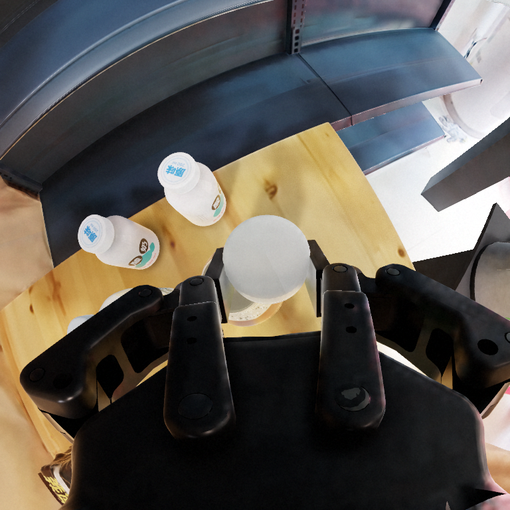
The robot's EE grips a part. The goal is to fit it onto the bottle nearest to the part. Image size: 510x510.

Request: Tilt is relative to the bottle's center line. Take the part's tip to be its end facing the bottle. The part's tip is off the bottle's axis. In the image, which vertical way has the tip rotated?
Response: Down

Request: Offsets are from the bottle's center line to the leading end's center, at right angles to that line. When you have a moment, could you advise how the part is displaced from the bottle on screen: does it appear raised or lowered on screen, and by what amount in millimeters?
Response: Raised, 8.9 mm

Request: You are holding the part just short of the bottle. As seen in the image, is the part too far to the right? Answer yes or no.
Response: Yes
